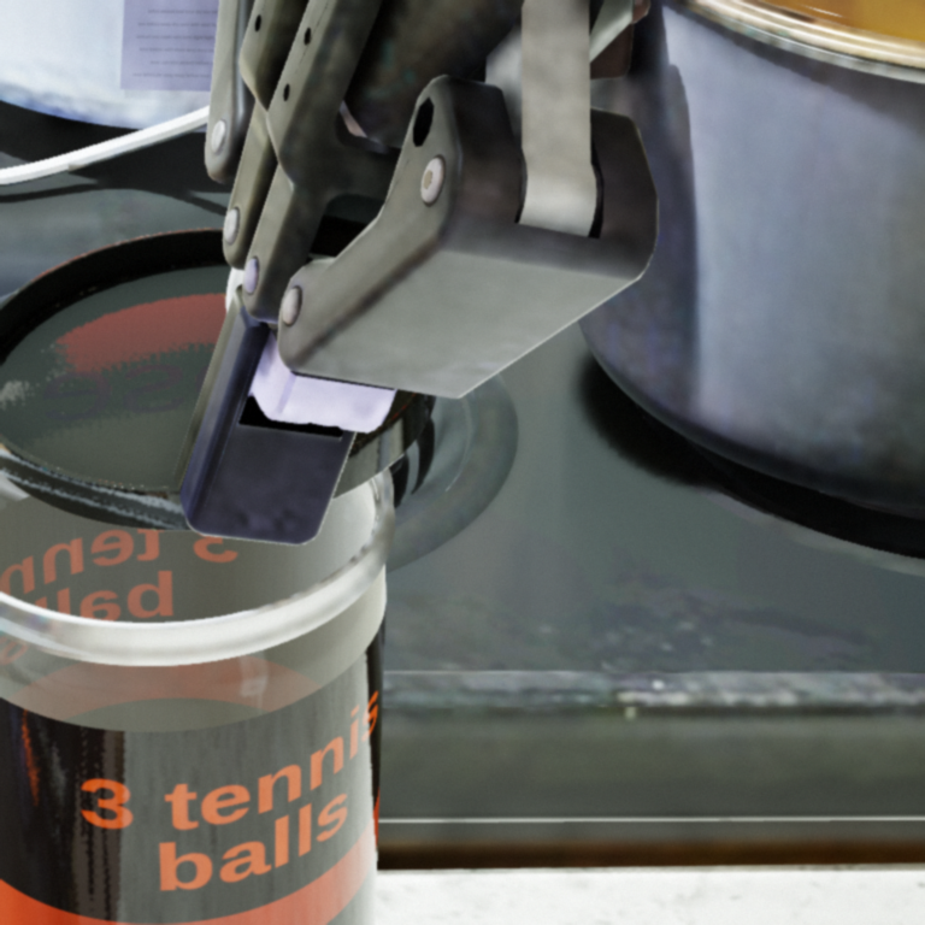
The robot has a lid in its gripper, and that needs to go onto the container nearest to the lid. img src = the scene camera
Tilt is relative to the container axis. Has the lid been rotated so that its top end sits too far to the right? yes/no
no
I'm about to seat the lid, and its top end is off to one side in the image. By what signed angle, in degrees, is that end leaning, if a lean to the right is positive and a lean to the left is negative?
-4°
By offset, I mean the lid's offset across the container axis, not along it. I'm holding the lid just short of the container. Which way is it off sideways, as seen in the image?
Right.
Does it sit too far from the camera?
Yes.
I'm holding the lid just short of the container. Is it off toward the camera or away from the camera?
It's off away from the camera.
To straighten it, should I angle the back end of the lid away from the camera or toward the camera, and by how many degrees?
Away from the camera, 3 degrees
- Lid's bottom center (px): (206, 389)
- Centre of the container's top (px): (160, 486)
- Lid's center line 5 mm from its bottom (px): (204, 364)
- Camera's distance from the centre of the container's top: 40.0 cm
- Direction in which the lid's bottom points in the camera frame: [0.02, 0.80, 0.60]
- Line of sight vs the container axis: 56 degrees
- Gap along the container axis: 0.0091 m
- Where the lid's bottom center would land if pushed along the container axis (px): (207, 435)
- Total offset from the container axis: 0.0169 m
